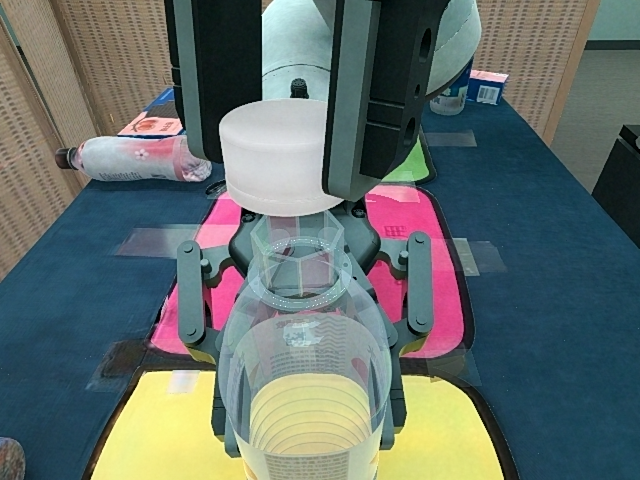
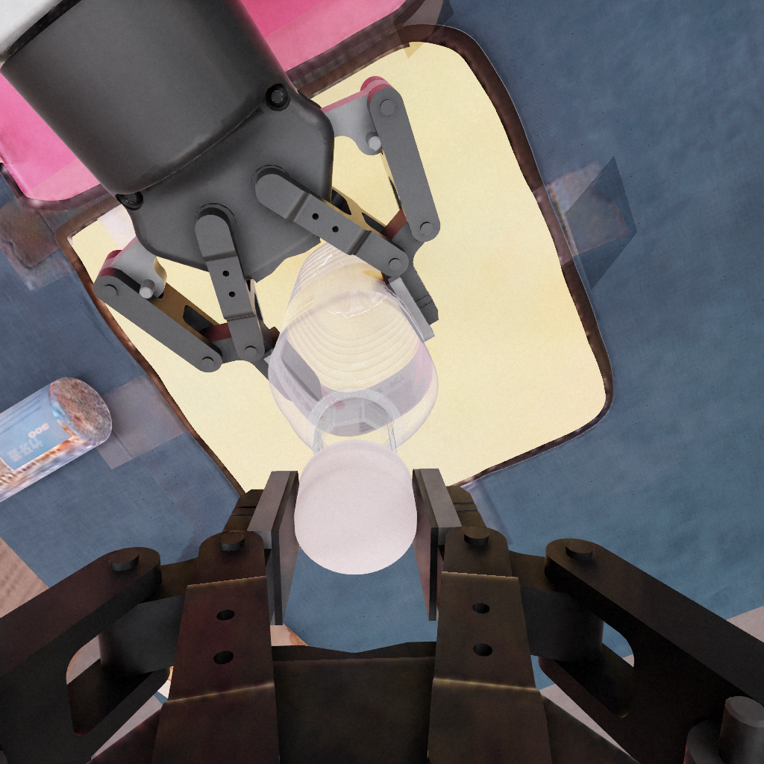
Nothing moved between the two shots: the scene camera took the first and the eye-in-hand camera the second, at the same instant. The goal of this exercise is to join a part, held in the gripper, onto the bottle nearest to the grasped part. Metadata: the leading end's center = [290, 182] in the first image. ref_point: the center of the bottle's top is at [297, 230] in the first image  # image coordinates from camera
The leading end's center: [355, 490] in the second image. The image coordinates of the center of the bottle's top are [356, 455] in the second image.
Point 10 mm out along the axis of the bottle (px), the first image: [295, 200]
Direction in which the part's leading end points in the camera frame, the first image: [0.00, 0.80, 0.59]
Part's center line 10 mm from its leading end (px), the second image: [355, 510]
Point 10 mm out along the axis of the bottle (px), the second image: [356, 473]
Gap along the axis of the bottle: 16 mm
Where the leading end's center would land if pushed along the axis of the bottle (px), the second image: [355, 460]
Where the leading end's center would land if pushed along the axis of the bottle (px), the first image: [294, 233]
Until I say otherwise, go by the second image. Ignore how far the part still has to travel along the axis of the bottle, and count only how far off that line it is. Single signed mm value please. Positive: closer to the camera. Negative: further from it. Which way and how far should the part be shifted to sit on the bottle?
2
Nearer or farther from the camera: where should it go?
nearer
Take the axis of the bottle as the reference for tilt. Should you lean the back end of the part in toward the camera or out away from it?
away
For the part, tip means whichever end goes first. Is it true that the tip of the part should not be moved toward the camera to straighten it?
No
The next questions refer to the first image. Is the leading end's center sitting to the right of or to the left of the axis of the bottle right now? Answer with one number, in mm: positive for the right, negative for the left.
-1
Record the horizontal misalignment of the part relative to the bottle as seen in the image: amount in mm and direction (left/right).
1 mm left
